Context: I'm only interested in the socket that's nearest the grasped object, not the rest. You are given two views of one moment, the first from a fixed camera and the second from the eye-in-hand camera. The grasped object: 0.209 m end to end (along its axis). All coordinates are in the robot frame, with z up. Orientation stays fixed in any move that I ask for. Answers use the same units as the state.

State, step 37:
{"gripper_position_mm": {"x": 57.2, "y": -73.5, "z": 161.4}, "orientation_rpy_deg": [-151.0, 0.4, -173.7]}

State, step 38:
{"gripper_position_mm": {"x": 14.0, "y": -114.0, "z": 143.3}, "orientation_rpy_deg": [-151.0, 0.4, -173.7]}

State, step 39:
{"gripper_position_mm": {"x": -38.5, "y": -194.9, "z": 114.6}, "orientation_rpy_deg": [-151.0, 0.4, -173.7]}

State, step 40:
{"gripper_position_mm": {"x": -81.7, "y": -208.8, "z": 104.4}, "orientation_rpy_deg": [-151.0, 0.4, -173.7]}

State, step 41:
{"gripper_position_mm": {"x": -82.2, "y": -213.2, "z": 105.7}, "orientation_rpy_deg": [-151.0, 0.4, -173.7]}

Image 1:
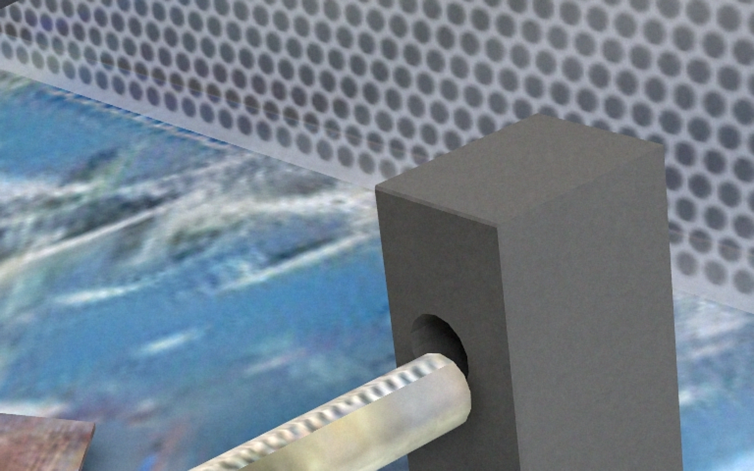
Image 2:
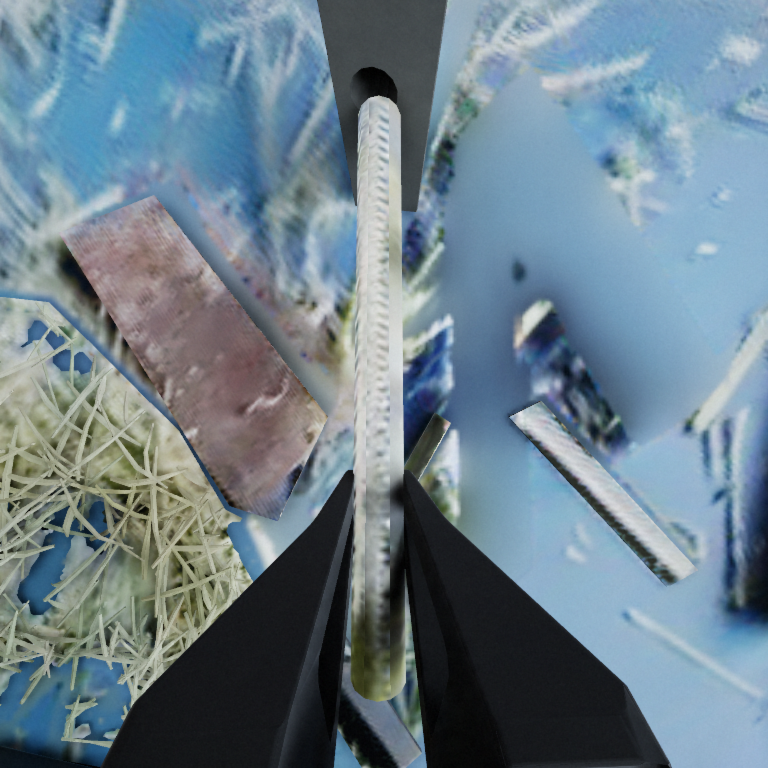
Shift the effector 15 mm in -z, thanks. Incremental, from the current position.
{"x": 0.0, "y": 0.0, "z": -15.0}
